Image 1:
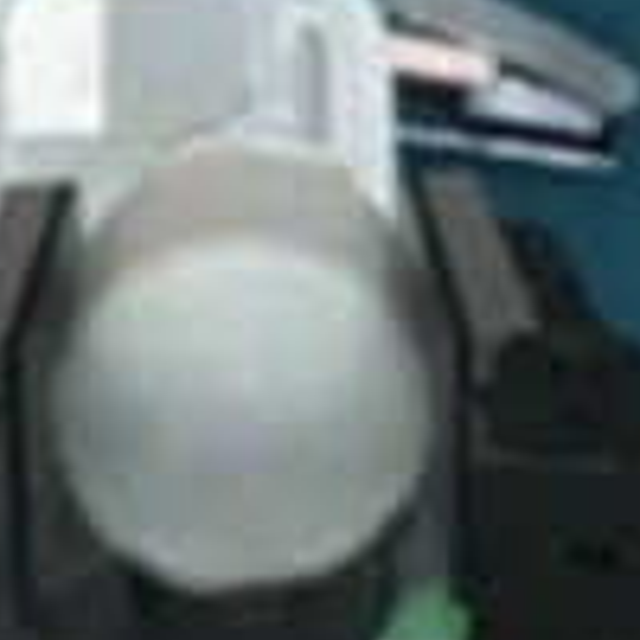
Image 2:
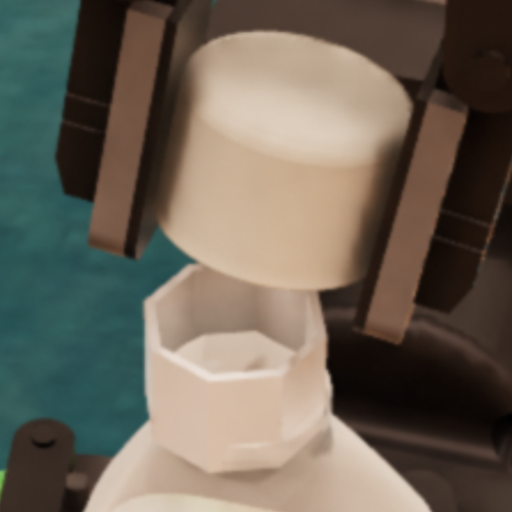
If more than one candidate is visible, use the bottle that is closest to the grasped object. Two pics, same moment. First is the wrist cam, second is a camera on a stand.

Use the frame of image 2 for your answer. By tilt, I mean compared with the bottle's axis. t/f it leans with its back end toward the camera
false
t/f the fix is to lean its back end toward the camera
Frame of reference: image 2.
true
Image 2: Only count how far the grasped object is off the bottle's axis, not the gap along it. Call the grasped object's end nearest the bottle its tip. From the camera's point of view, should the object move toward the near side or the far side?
Toward the far side.
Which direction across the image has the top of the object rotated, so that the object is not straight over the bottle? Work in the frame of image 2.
Right
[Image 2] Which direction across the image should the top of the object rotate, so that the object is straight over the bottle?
Left
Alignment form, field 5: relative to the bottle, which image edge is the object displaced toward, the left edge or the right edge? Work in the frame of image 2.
Right edge
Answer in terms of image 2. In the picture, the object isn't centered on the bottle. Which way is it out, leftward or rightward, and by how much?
Rightward, 4.5 mm
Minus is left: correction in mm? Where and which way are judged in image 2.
-4.5 mm
